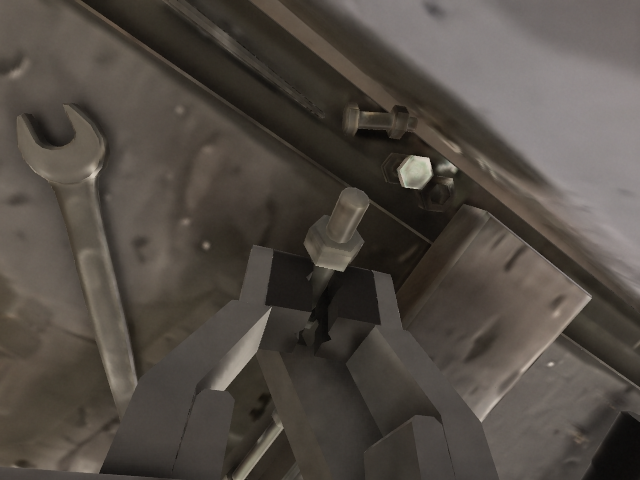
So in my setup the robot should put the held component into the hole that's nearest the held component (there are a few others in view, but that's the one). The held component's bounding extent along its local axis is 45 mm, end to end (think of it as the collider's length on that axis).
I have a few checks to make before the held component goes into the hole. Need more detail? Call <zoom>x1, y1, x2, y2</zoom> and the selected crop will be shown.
<zoom>200, 150, 430, 380</zoom>
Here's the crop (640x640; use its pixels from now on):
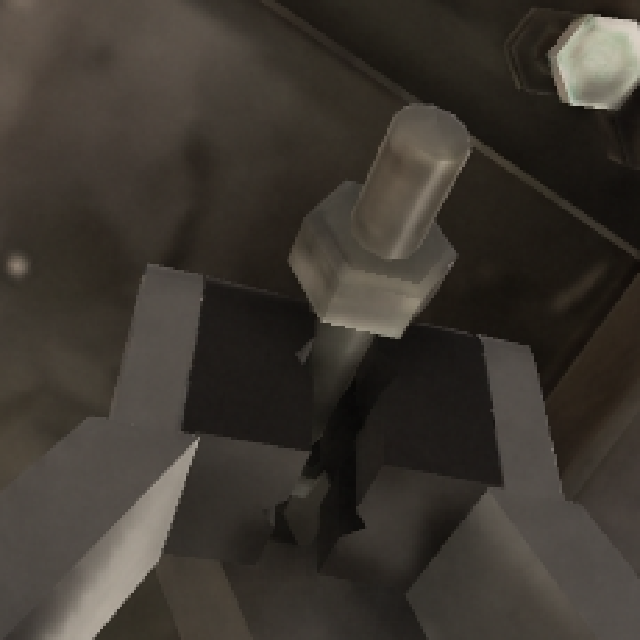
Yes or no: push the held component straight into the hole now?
No. Tilt the held component's rear end 3° away from the camera, pivoting on its leading end. Shift the held component 0.0023 m right. Then guide it straight in.
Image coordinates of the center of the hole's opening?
(281, 492)
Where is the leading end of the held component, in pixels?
(278, 447)
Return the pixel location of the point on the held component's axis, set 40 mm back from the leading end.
(413, 174)
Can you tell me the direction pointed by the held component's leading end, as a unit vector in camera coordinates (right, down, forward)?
[-0.29, 0.65, 0.71]
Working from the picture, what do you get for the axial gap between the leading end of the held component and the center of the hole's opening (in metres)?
0.0071 m
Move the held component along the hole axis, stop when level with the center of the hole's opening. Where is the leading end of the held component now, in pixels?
(262, 482)
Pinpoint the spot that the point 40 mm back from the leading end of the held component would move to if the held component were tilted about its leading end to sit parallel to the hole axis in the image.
(410, 153)
